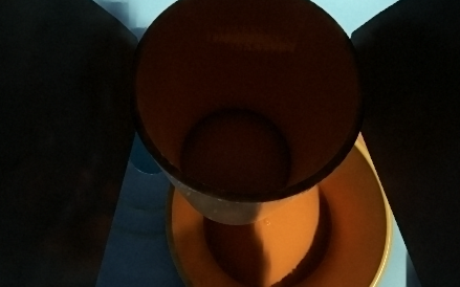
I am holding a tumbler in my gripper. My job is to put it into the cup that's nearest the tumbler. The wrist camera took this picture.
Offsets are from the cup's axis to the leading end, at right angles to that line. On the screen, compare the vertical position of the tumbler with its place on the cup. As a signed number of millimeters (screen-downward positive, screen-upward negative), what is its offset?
-11.6 mm
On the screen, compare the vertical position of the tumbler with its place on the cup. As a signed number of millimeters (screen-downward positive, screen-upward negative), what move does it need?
+11.6 mm
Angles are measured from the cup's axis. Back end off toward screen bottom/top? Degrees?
Toward screen top, 8°
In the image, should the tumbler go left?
No
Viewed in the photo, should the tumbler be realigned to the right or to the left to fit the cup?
Right
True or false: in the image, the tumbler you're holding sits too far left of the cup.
True
